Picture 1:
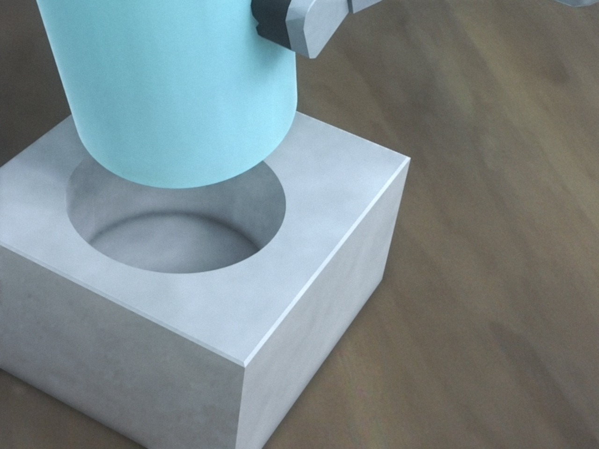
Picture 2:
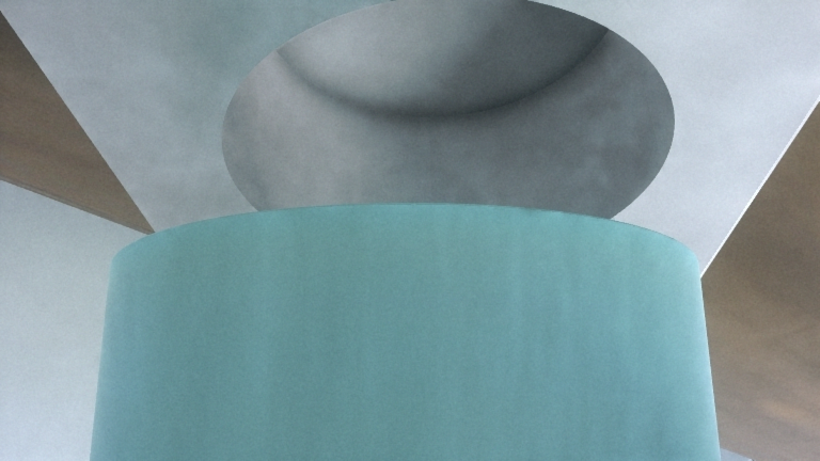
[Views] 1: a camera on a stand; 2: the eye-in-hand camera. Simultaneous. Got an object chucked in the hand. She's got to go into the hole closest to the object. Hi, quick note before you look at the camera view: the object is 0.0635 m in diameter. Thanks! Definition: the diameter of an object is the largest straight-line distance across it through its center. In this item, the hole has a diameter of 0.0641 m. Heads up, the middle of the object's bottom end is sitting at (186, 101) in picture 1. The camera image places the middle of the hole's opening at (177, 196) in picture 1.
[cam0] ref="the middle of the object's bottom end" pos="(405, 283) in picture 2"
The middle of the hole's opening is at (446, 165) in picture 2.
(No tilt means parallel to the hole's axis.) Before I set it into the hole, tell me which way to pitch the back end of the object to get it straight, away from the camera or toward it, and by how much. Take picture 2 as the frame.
Toward the camera by 14.9°

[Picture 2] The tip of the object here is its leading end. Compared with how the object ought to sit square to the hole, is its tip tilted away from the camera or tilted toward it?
Toward it

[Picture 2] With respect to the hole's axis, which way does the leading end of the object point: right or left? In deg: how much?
1.0° right

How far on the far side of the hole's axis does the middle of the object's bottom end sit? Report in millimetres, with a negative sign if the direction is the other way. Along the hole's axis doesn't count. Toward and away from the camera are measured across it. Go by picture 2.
-12

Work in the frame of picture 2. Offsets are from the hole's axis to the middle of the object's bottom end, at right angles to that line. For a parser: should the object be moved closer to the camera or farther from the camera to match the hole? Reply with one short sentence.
It should be moved farther from the camera.
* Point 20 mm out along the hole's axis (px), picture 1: (179, 141)
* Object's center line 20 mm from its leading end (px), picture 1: (177, 50)
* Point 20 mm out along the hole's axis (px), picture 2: (451, 288)
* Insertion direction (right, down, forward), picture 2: [-0.01, -0.86, 0.50]
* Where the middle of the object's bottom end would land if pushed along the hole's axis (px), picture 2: (403, 116)
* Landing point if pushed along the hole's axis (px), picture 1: (183, 168)
